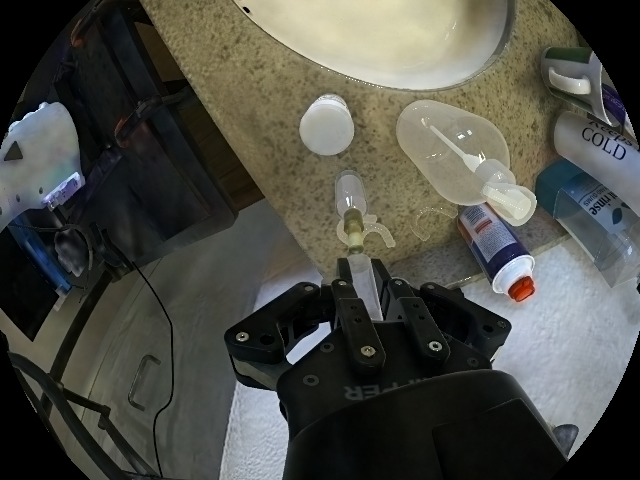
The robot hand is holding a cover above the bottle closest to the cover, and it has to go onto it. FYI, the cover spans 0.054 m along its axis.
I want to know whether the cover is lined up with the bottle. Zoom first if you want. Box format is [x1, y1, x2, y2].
[300, 230, 400, 330]
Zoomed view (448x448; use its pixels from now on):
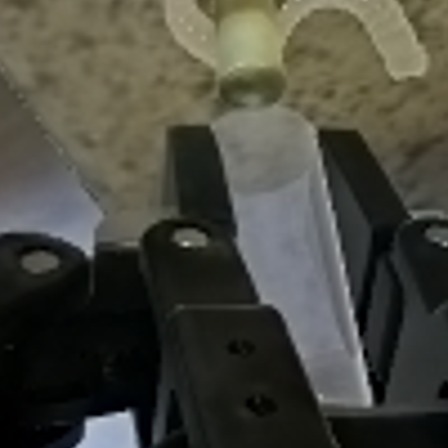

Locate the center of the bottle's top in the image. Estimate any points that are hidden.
x=252, y=90

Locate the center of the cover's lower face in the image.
x=256, y=151

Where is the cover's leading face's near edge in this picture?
x=252, y=104

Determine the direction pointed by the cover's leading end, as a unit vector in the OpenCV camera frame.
[0.00, -0.61, 0.79]

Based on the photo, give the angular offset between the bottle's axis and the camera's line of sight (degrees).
42.0°

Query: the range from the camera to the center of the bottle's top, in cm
18.2 cm

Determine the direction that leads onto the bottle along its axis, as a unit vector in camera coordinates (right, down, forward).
[0.06, -0.63, 0.77]

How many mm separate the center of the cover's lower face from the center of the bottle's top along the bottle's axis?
13 mm

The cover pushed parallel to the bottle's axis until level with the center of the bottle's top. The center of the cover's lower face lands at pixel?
x=251, y=98

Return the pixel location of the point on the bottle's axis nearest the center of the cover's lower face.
x=256, y=143

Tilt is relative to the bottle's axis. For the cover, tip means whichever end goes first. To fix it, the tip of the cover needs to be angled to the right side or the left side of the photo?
It needs to be angled to the right side.

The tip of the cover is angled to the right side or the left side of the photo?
It is angled to the left side.

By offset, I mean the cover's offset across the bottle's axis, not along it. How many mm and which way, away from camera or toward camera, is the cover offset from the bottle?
2 mm away from the camera.

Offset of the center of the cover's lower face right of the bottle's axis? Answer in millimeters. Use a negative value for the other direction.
0
